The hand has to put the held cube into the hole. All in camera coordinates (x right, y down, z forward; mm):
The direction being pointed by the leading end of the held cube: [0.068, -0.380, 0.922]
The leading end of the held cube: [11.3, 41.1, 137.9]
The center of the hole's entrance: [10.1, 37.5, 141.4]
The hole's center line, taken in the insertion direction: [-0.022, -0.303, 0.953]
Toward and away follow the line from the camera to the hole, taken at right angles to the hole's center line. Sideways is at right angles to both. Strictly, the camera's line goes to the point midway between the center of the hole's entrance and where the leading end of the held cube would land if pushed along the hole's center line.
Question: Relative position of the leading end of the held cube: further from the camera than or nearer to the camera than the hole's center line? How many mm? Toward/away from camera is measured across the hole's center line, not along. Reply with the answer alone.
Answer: Further, 2.5 mm

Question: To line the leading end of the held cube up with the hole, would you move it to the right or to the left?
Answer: Left

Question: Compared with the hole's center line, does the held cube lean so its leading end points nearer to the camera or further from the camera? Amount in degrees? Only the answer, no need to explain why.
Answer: Nearer, 3.9°
